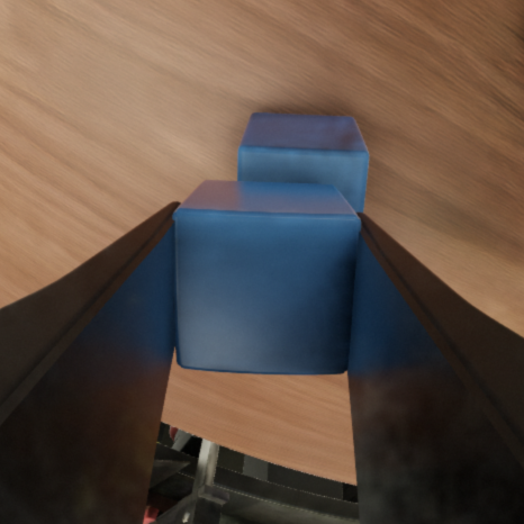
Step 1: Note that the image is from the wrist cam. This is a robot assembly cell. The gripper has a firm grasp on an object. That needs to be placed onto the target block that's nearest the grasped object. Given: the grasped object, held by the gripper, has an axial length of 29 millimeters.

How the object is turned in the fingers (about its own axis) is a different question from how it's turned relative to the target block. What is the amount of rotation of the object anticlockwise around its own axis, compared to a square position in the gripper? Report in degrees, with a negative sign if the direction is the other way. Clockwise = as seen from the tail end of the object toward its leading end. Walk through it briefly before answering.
Across its leading end, its midline runs from (200, 242) to (333, 247)
Square in the fingers, that would run from (200, 241) to (333, 248)
So it's rolled about 1° anticlockwise
Answer: 1
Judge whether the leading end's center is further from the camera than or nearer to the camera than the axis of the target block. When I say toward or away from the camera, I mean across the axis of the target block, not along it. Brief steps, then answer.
Leading end at (266, 246), target block at (296, 268)
Gap along the axis ≈ 6.4 mm
Pushed straight on, it lands at (268, 231)
Its miss has a component of 35.4 px nearer to the camera
Scale that way ≈ 3.6 px/mm
Offset = 35.4 / 3.6 = 9.8 mm
Answer: Nearer
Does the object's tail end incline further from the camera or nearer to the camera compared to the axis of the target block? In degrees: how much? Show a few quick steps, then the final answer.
Leading end at (266, 246)
20 mm back along its center line: (264, 279)
If it were straight, that would be at (259, 303)
The difference has a component of 22.1 px nearer to the camera
At about 4.42 px/mm, that's 22.1 / 4.42 = 5.0 mm
Its tail end leans asin(5.0 / 20) = 14° that way, so its leading end points further from the camera
Answer: Nearer, 14°
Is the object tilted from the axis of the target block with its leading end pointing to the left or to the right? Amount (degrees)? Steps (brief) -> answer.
Leading end at (266, 246)
20 mm back along its center line: (264, 279)
If it were straight, that would be at (259, 303)
The difference has a component of 4.4 px to the right
At about 5.72 px/mm, that's 4.4 / 5.72 = 0.8 mm
Its tail end leans asin(0.8 / 20) = 2° that way, so its leading end points to the left
Answer: Left, 2°
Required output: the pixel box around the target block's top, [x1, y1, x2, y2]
[236, 146, 371, 358]
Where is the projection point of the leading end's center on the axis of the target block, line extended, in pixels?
(296, 284)
